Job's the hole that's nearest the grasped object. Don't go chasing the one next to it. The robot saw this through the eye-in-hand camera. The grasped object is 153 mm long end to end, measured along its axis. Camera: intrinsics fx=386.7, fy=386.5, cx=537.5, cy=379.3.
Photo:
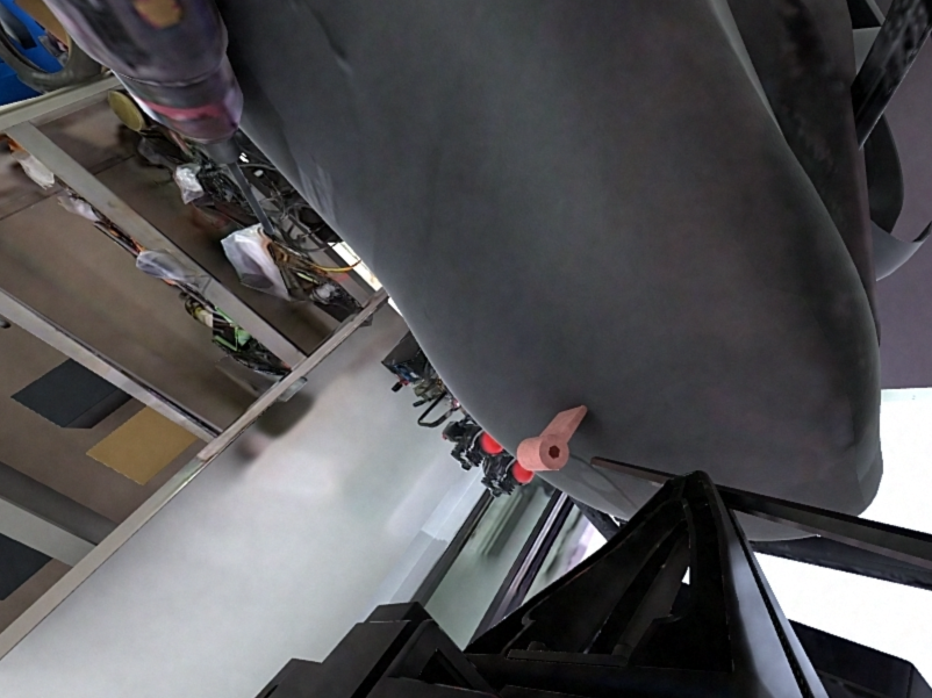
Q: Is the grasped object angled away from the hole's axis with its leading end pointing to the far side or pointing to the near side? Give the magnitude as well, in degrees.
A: far side, 14°

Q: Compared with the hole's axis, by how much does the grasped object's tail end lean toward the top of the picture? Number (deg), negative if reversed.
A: -7

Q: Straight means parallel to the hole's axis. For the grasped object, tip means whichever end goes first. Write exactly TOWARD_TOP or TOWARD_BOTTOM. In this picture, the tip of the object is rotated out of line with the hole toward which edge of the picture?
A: TOWARD_TOP

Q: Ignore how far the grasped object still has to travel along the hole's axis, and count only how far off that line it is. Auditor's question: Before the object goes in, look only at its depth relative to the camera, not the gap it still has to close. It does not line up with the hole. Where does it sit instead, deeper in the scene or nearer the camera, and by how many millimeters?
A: Deeper in the scene, 22 mm

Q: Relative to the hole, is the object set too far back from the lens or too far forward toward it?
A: Too far back from the lens, 22 mm.

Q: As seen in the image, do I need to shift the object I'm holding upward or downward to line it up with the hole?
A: upward

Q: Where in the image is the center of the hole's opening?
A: (554, 452)

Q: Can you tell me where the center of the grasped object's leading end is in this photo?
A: (595, 461)

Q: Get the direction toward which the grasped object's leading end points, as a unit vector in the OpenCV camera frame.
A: [-0.27, 0.09, 0.96]

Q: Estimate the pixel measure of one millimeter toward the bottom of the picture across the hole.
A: 2.2

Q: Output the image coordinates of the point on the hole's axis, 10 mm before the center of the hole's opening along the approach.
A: (565, 451)

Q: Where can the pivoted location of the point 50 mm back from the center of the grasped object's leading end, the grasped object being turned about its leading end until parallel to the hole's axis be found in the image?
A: (674, 458)

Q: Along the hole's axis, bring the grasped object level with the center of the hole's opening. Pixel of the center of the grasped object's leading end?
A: (592, 461)

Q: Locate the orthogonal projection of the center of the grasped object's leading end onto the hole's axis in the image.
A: (556, 451)
